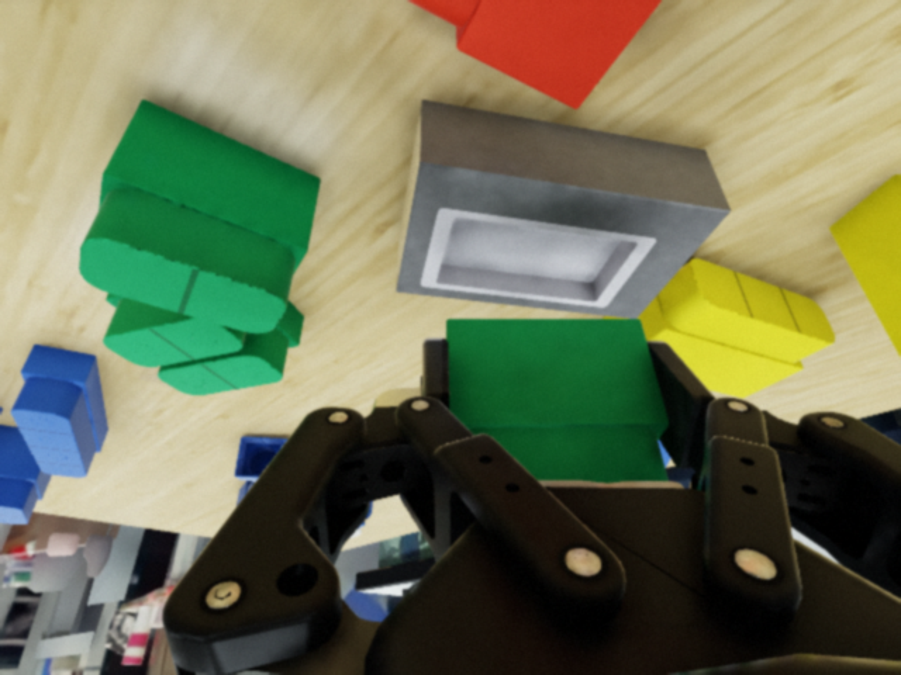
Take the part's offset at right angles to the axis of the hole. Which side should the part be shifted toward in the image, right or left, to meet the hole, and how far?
Right, 2 mm
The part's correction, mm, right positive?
2 mm
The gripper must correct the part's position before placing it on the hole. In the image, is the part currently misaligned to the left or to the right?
To the left
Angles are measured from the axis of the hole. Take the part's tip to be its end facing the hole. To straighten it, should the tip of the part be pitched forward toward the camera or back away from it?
The tip should be pitched forward toward the camera.
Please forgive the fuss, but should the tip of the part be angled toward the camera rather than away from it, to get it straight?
Yes
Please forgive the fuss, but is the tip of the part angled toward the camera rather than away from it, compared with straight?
No
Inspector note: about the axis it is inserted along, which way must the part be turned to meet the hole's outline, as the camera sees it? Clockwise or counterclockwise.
clockwise
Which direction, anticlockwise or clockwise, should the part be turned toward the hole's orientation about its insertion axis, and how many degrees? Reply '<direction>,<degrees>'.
clockwise,10.5
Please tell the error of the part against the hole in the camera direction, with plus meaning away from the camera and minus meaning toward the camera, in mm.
+2 mm
